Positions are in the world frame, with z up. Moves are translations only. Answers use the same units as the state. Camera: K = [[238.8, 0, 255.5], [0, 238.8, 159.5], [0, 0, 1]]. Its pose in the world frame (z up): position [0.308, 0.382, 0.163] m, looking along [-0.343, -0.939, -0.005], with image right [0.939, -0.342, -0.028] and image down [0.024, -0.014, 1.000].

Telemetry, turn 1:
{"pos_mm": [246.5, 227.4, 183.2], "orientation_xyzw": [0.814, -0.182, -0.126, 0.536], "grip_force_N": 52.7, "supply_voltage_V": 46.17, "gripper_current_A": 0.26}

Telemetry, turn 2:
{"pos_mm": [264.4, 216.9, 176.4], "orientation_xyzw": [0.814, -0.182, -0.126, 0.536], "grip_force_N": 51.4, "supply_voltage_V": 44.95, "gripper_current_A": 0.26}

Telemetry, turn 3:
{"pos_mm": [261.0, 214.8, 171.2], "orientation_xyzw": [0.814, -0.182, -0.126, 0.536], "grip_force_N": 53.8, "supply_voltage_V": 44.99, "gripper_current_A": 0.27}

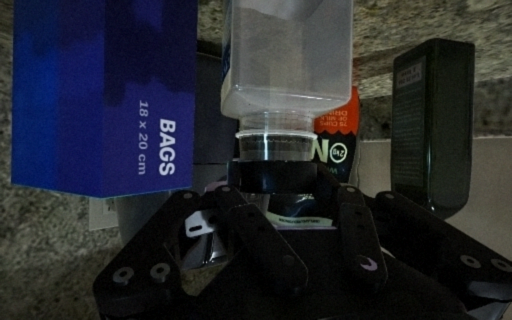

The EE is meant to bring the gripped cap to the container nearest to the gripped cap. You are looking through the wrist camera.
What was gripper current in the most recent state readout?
0.27 A
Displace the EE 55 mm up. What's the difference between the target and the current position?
[0.0, 0.0, 55.0]
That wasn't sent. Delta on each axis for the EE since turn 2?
[-3.4, -2.1, -5.2]
